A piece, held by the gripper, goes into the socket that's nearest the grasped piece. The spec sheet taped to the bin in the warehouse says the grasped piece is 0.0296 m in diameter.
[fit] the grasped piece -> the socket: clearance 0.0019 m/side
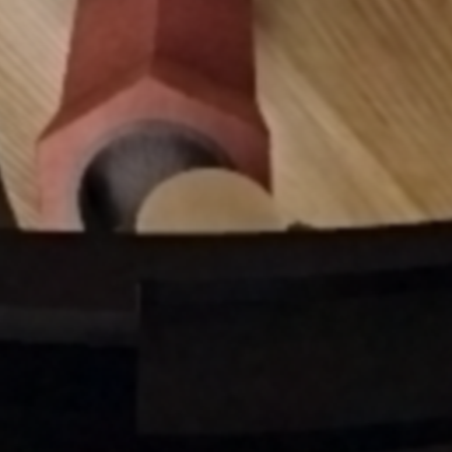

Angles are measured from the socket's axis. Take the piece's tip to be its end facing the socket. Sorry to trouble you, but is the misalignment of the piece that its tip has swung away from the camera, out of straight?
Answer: No

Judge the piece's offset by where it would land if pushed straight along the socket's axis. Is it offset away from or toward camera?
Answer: Away

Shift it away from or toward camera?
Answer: Toward

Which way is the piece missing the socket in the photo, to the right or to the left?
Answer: It's missing it to the right.

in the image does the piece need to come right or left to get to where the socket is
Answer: left
